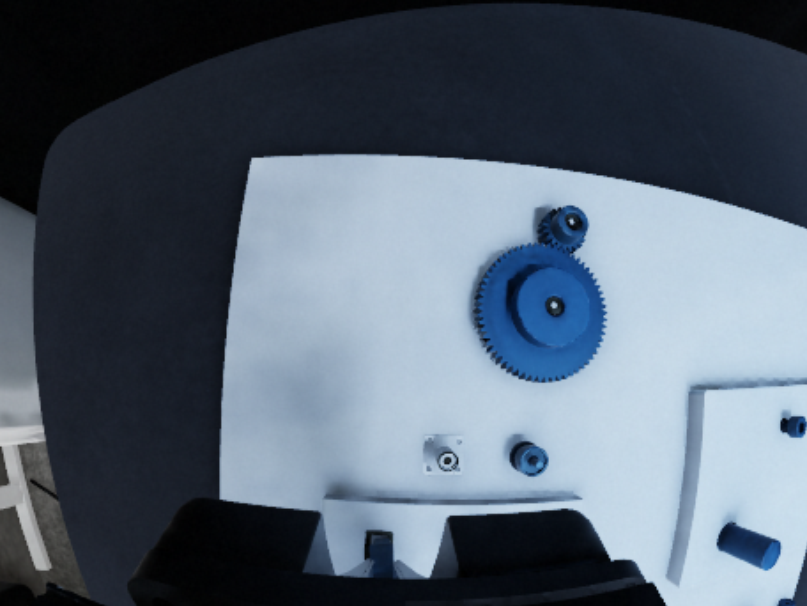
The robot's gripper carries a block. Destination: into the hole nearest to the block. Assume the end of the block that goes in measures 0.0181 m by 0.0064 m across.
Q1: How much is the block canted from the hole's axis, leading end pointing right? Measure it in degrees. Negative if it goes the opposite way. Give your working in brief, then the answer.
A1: Leading end at (383, 556)
20 mm back along its center line: (383, 577)
If it were straight, that would be at (382, 577)
The difference has a component of 1.0 px right
At about 2.64 px/mm, that's 1.0 / 2.64 = 0.4 mm
Its rear end leans asin(0.4 / 20) = 1° that way, so its leading end points left
=> -1
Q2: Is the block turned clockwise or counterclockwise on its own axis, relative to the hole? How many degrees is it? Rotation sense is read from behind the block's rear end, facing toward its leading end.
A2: Counterclockwise, 7°
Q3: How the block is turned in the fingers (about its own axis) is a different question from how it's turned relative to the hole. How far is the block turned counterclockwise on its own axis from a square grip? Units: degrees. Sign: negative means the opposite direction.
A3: 6
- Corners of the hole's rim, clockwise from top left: (370, 534), (388, 535), (385, 574), (368, 573)
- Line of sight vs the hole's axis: 24°
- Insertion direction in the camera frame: [0.04, 0.14, 0.99]
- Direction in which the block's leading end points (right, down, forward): [0.02, 0.14, 0.99]
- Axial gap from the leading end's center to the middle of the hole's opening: 1.0 mm
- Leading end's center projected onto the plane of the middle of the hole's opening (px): (383, 555)
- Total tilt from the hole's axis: 1°
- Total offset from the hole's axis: 2.4 mm
